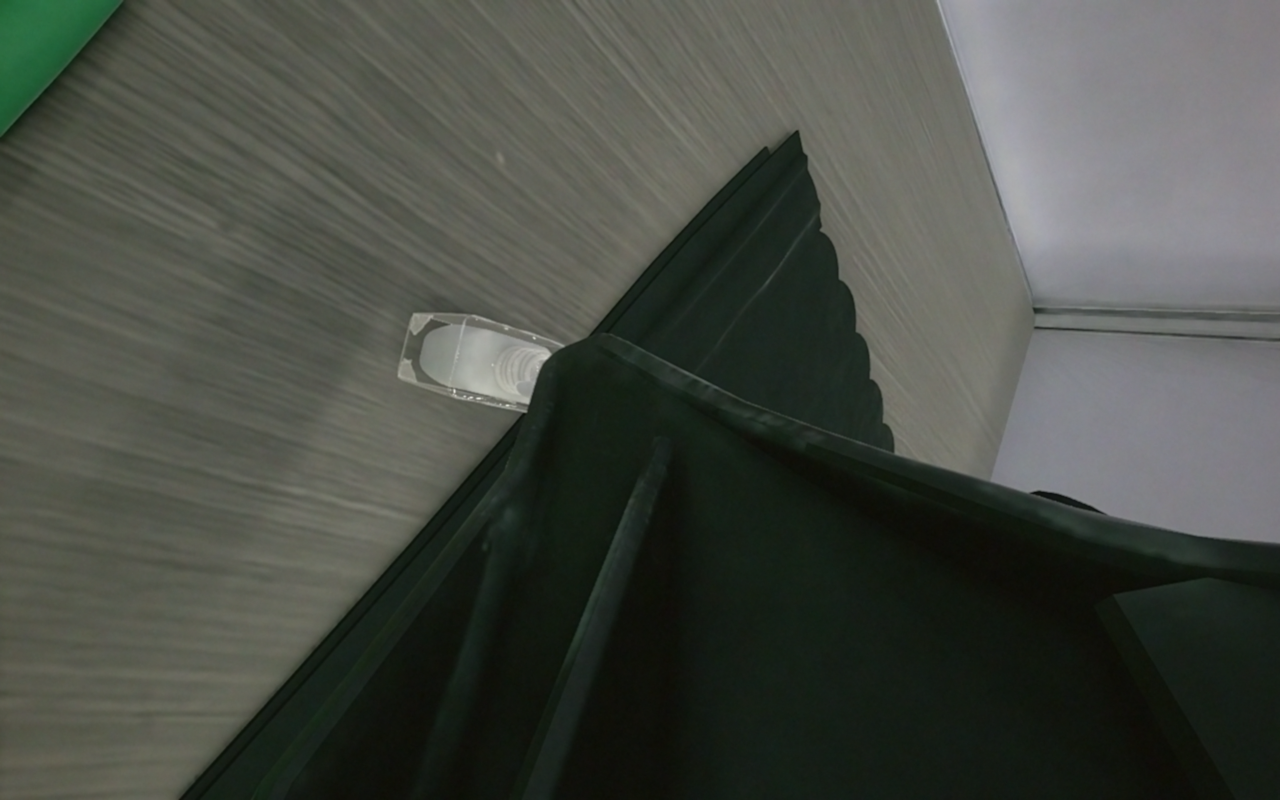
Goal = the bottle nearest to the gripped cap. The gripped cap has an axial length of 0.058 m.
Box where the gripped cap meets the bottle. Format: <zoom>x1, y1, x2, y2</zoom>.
<zoom>440, 320, 570, 450</zoom>
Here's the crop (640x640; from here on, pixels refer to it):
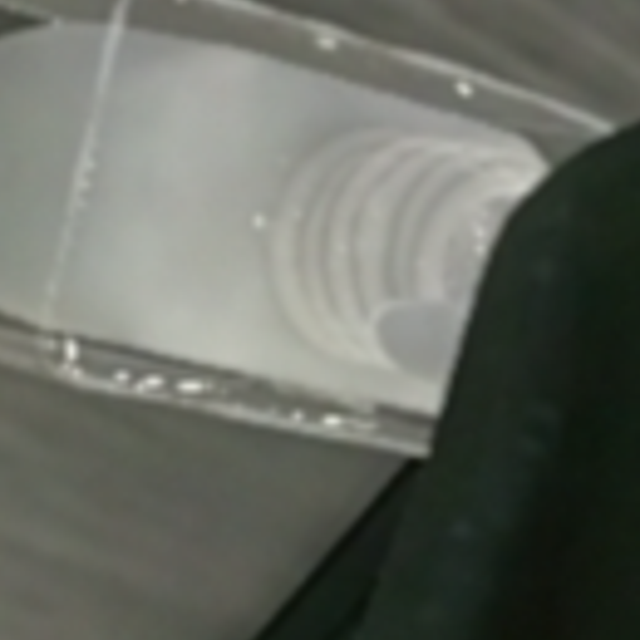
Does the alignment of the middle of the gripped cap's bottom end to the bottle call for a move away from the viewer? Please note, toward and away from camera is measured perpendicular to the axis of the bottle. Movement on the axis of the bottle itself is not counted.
yes
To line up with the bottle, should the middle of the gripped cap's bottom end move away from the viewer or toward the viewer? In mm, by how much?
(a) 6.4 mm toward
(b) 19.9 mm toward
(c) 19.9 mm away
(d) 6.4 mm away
d
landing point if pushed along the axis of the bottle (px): (385, 320)
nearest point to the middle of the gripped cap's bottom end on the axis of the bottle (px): (518, 273)
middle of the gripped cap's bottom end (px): (392, 321)
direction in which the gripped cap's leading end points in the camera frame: [-0.65, -0.23, 0.72]
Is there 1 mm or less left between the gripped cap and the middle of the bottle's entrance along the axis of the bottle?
yes
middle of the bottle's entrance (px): (510, 271)
